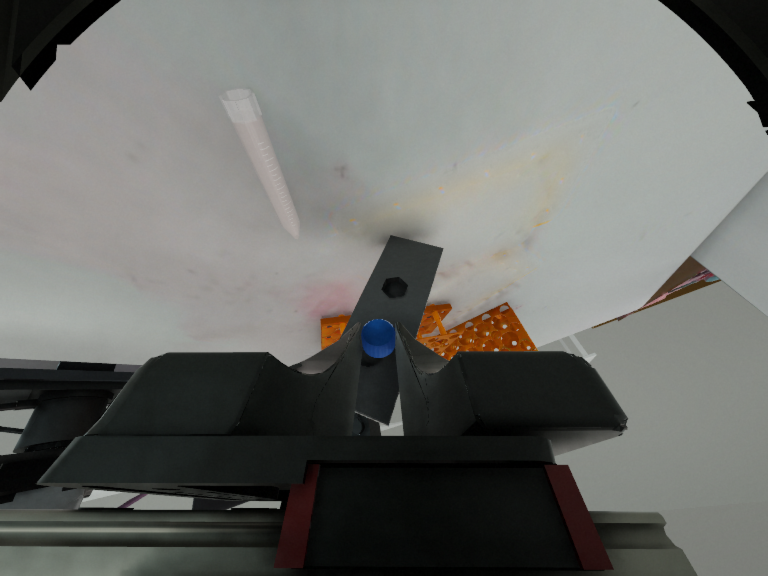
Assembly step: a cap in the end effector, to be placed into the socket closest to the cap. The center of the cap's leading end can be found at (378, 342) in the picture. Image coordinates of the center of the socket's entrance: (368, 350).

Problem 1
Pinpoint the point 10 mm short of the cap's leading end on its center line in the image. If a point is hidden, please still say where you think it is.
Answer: (378, 334)

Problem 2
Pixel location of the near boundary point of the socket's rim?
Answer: (371, 366)

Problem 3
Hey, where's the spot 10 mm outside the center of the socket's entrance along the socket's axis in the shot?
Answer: (367, 345)

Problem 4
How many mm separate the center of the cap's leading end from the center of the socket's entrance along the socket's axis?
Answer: 24.3 mm

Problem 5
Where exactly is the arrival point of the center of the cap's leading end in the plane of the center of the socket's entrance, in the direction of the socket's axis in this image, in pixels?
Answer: (380, 353)

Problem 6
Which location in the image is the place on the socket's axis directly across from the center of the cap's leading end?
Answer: (366, 338)

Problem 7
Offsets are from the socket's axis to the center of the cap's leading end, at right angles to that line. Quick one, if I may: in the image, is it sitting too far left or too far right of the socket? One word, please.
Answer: right

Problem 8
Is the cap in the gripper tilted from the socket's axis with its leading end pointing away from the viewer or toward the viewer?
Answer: toward

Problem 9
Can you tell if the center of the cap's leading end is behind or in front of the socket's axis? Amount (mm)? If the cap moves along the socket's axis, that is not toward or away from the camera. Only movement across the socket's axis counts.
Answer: in front, 4.3 mm

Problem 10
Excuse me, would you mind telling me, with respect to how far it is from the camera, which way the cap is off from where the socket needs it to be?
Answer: Too near the camera
